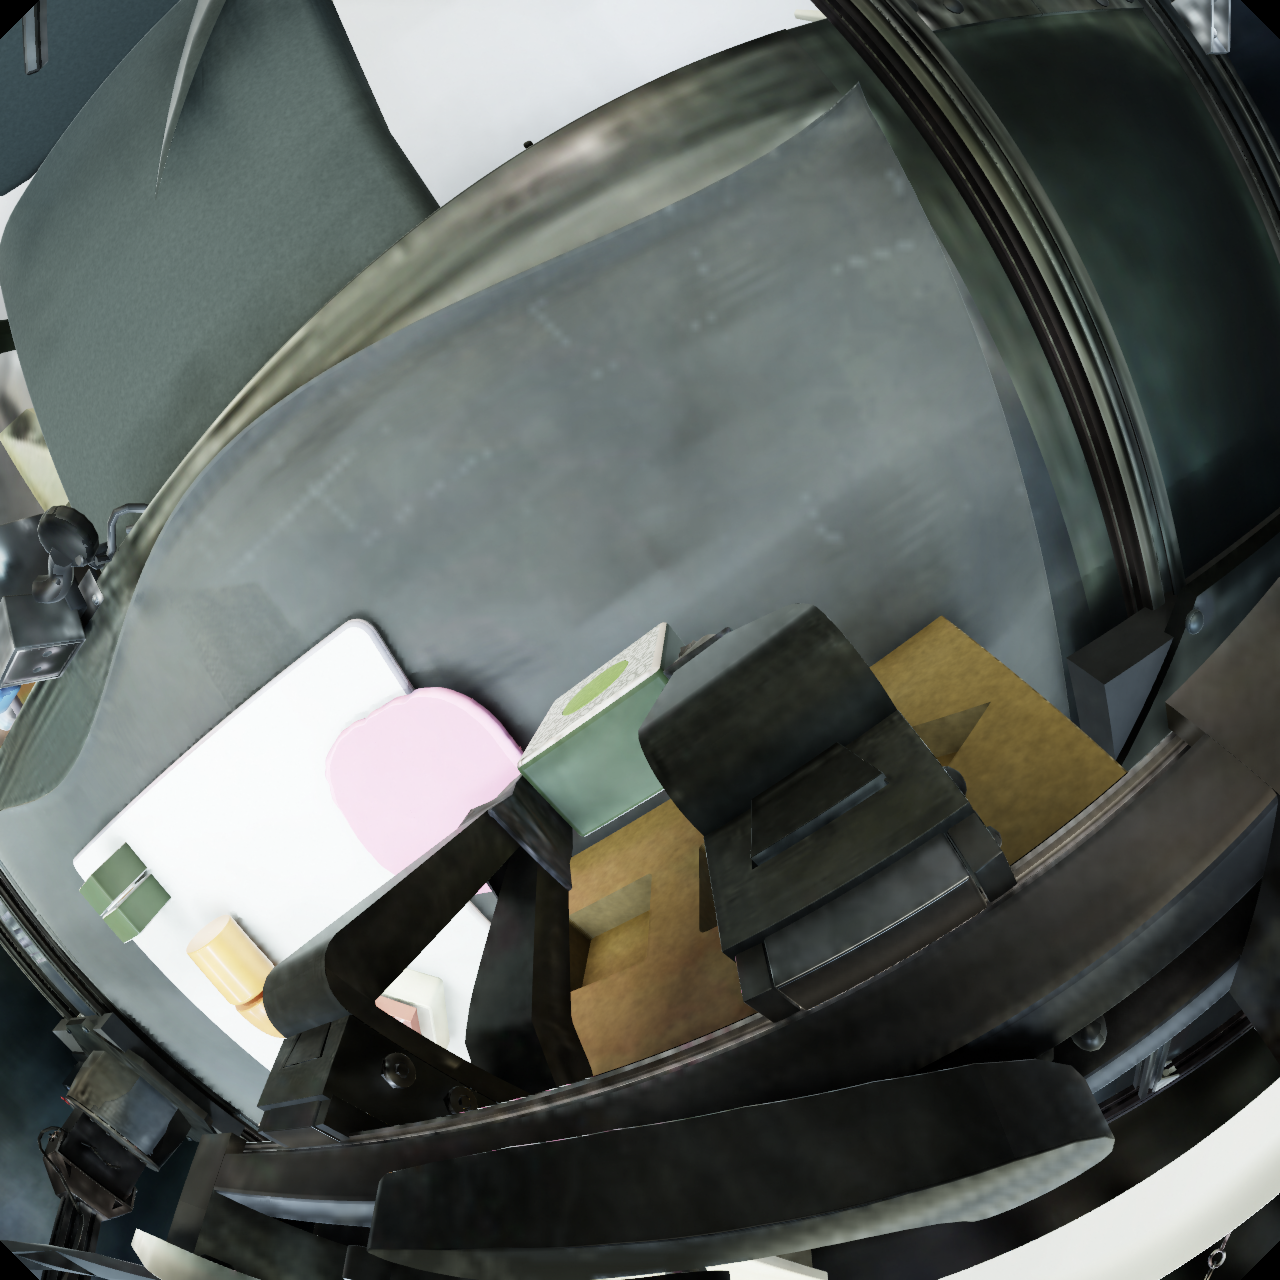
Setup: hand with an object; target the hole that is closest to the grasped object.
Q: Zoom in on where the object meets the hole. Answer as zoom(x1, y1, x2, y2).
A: zoom(440, 610, 950, 1120)
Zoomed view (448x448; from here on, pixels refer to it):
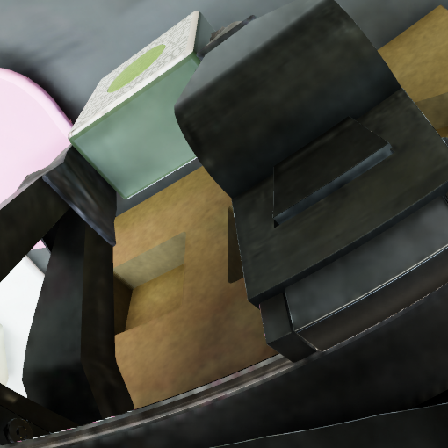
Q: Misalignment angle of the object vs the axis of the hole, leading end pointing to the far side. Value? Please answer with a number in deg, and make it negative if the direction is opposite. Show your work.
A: Leading end at (187, 127)
20 mm back along its center line: (139, 71)
If it were straight, that would be at (138, 72)
The difference has a component of 0.3 px to the near side
At about 0.95 px/mm, that's 0.3 / 0.95 = 0.3 mm
Its back end leans asin(0.3 / 20) = 1° that way, so its leading end points to the far side
Answer: 1
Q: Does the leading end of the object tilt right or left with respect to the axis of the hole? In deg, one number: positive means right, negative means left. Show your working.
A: Leading end at (187, 127)
20 mm back along its center line: (139, 71)
If it were straight, that would be at (138, 72)
The difference has a component of 0.5 px right
At about 3.97 px/mm, that's 0.5 / 3.97 = 0.1 mm
Its back end leans asin(0.1 / 20) = 0° that way
Answer: 0
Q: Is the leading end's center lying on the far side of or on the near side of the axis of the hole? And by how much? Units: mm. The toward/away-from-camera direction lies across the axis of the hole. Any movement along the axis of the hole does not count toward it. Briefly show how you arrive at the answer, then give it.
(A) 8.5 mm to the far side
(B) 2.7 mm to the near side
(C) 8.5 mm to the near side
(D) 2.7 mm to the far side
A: Leading end at (187, 127), hole at (277, 215)
Gap along the axis ≈ 46.1 mm
Pushed straight in, it lands at (282, 232)
Its miss has a component of 16.0 px to the near side
Scale that way ≈ 1.89 px/mm
Offset = 16.0 / 1.89 = 8.5 mm
Answer: C
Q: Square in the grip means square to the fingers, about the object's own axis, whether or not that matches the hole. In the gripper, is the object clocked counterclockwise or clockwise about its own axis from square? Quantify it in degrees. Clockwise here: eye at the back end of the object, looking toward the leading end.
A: 1° clockwise
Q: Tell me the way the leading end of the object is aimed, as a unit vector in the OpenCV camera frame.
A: [0.61, 0.75, 0.23]
